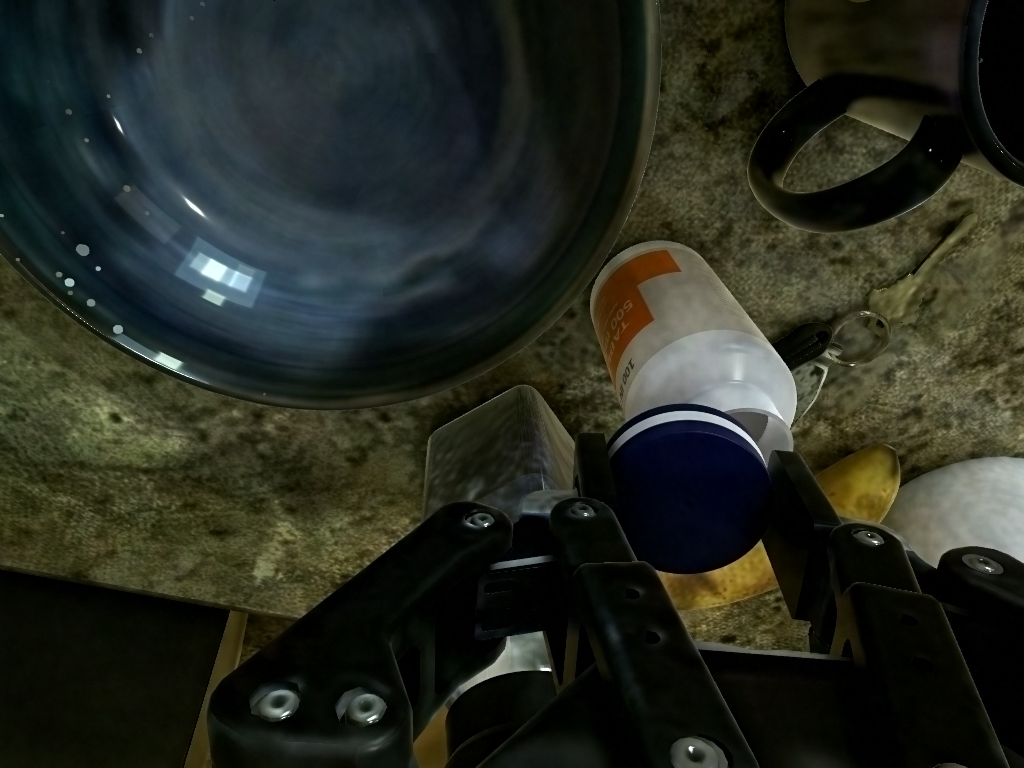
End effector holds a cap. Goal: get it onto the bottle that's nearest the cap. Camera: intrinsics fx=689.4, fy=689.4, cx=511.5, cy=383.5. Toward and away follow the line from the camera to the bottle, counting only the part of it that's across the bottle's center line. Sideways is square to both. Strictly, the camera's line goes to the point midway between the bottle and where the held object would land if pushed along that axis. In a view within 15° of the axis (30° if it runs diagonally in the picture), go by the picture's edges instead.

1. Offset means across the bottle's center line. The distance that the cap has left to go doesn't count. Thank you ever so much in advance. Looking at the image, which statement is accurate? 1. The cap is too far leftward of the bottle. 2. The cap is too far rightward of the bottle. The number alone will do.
1

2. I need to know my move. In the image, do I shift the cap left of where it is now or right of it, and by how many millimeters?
Right of it, 14.9 mm

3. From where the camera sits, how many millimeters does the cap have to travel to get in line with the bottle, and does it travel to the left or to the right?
14.9 mm, to the right

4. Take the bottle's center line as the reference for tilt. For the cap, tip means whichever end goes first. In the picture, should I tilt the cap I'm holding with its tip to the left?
Yes

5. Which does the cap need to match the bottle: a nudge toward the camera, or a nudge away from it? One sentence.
It needs a nudge away from the camera.

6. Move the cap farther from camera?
Yes

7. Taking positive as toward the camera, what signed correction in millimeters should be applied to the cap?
-15.2 mm

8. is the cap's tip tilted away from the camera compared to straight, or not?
yes

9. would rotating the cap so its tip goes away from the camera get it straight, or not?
no
